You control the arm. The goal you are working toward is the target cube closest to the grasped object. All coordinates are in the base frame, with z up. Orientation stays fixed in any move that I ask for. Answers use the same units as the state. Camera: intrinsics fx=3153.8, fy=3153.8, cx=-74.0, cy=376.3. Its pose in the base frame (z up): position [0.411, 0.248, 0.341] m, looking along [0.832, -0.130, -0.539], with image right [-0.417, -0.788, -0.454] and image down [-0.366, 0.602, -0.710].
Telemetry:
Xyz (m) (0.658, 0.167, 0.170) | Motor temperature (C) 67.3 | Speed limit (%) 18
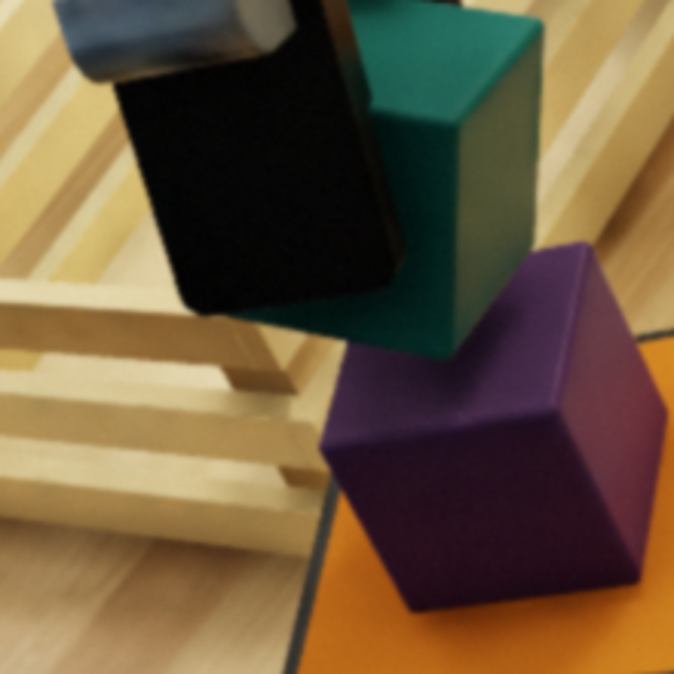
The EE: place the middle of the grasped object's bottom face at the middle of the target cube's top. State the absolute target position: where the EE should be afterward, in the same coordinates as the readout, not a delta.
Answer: (0.656, 0.163, 0.159)
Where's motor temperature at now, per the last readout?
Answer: 67.3 C
